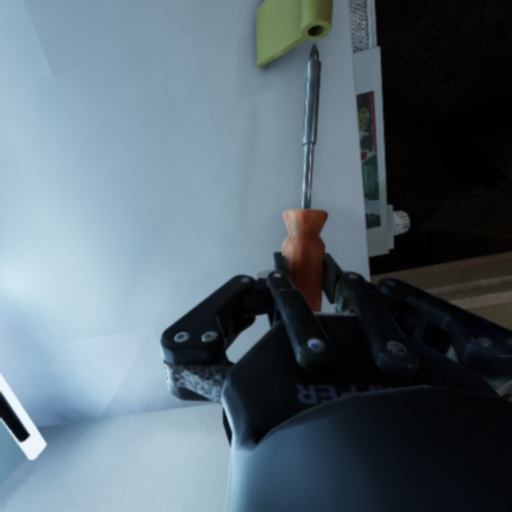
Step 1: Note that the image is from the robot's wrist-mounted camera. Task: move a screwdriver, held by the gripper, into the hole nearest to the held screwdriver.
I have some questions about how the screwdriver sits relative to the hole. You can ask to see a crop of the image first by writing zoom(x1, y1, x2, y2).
zoom(270, 0, 380, 110)
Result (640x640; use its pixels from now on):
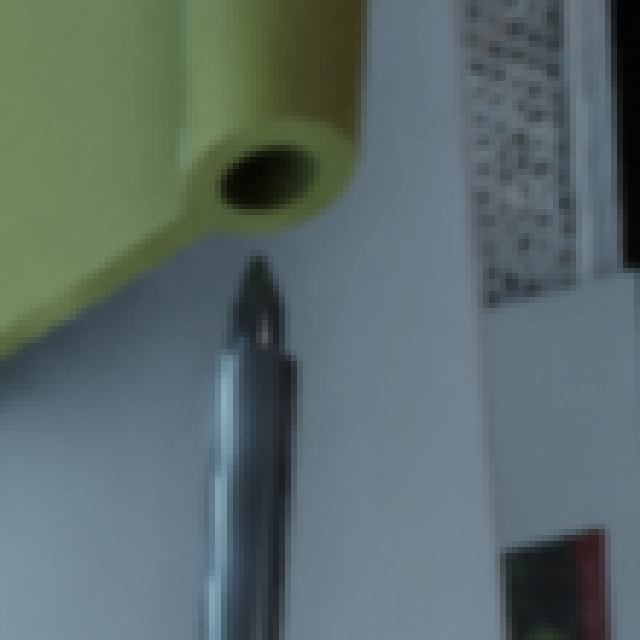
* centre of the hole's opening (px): (268, 180)
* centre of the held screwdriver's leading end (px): (259, 257)
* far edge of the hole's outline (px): (266, 211)
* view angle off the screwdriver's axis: 56°
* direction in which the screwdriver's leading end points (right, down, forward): [0.02, -0.99, -0.16]
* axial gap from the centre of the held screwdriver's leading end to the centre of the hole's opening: 6.4 mm
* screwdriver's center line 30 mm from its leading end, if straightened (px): (243, 580)
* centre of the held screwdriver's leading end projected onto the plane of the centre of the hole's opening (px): (262, 183)
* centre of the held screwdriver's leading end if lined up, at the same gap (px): (264, 254)
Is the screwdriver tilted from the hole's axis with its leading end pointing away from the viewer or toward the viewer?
away
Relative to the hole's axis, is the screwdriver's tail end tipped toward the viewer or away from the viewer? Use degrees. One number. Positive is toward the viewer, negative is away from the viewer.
7
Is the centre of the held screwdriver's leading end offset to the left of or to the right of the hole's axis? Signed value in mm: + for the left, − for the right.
0.6
